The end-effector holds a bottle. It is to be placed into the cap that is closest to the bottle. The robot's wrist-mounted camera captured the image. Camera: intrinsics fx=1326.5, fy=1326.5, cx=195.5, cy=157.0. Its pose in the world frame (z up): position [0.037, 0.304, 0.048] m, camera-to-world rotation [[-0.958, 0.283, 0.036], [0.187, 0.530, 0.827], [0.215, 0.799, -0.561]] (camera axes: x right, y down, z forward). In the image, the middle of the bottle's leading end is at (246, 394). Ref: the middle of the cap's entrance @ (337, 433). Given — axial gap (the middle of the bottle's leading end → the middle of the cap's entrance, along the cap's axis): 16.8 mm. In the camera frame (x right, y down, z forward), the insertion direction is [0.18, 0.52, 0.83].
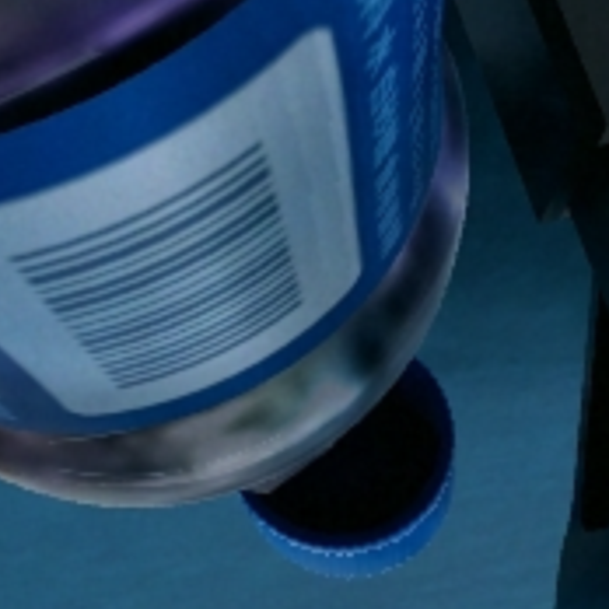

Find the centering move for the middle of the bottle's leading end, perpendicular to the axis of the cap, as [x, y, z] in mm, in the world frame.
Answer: [-9.6, 0.0, 1.9]
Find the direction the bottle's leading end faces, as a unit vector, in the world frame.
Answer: [-0.02, 1.00, -0.03]
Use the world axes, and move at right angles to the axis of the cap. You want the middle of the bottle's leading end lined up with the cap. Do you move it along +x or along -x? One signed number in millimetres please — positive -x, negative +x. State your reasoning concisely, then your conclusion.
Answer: Move right ≈ 9.5 mm, along [-1.00, 0.00, -0.05]
Move farther from the camera ≈ -2.4 mm, along [0.05, -0.01, -1.00]
x: 9.5 × -1.0 + -2.4 × 0.05 = -9.6 mm
Final answer: 9.6
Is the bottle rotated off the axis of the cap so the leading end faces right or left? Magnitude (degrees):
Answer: Right, 1°
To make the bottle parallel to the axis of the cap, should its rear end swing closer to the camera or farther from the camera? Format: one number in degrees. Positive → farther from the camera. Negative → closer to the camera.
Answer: 1
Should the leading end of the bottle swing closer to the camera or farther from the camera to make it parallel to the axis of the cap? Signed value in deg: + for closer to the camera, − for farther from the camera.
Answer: 1
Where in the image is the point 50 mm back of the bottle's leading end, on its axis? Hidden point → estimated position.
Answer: (155, 208)
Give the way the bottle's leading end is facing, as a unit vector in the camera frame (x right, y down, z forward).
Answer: [0.20, 0.50, 0.84]
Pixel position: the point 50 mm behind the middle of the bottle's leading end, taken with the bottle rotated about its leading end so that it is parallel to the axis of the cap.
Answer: (164, 194)
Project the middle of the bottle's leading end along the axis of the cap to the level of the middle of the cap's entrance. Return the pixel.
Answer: (265, 440)
